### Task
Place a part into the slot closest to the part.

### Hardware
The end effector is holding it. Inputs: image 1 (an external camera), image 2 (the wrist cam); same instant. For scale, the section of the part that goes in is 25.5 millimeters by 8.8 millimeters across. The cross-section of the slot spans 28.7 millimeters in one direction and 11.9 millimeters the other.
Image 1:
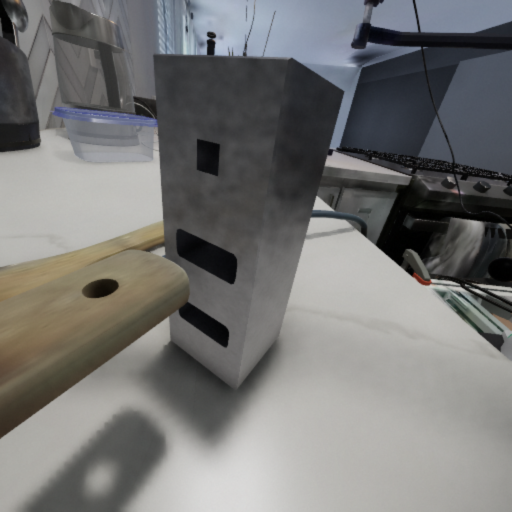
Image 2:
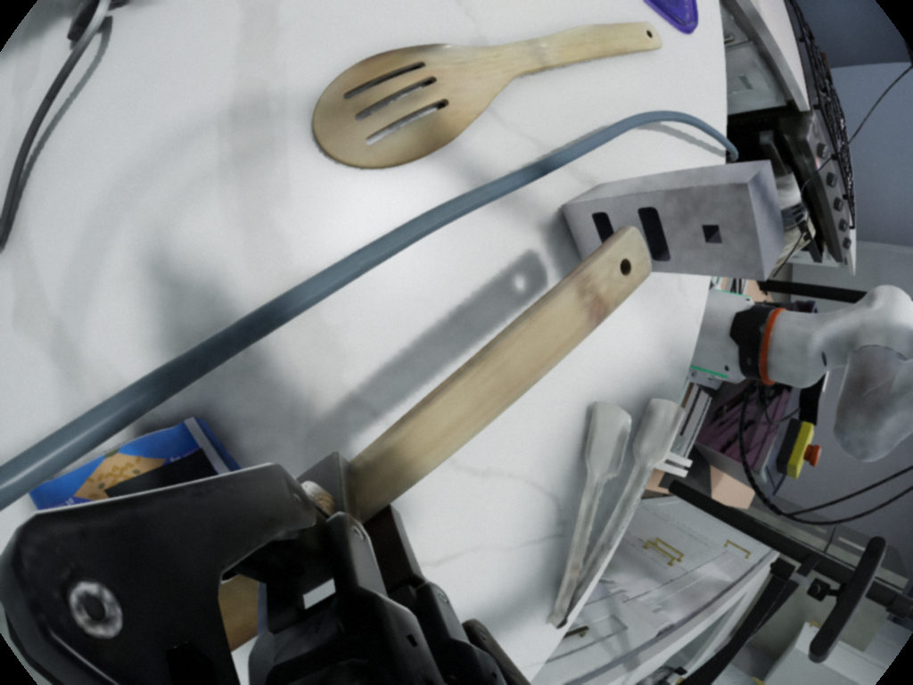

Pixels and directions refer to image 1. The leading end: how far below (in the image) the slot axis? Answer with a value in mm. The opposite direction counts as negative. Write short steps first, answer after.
Leading end at (167, 267), slot at (204, 255)
Gap along the axis ≈ 14.8 mm
Pushed straight in, it lands at (202, 251)
Its miss has a component of 4.5 px up in the image
Scale that way ≈ 2.87 px/mm
Offset = 4.5 / 2.87 = 1.6 mm
Final answer: -1.6
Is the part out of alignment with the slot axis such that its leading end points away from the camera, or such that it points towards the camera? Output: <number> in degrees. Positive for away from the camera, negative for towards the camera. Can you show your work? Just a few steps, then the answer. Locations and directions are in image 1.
Leading end at (167, 267)
30 mm back along its center line: (52, 330)
If it were straight, that would be at (47, 324)
The difference has a component of 1.3 px towards the camera
At about 0.86 px/mm, that's 1.3 / 0.86 = 1.5 mm
Its tail end leans asin(1.5 / 30) = 3° that way, so its leading end points away from the camera
Final answer: 3
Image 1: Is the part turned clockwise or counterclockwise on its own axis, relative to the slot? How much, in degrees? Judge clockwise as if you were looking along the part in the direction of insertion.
counterclockwise, 2 degrees
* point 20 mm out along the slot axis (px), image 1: (154, 279)
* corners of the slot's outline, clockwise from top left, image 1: (175, 226), (238, 256), (234, 286), (176, 254)
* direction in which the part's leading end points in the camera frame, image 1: [0.49, -0.39, 0.78]
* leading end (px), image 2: (640, 245)
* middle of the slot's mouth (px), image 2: (654, 234)
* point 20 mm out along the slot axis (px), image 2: (633, 251)
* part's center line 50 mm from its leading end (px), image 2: (574, 306)
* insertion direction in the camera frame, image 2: [0.79, -0.55, 0.26]
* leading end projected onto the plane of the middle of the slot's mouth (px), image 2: (656, 233)
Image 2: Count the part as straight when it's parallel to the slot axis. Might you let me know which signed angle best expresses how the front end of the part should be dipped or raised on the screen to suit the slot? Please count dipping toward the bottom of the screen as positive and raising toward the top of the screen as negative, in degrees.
+3°
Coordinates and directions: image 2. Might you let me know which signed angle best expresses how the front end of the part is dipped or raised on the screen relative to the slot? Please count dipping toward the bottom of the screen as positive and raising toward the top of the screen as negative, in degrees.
-3°
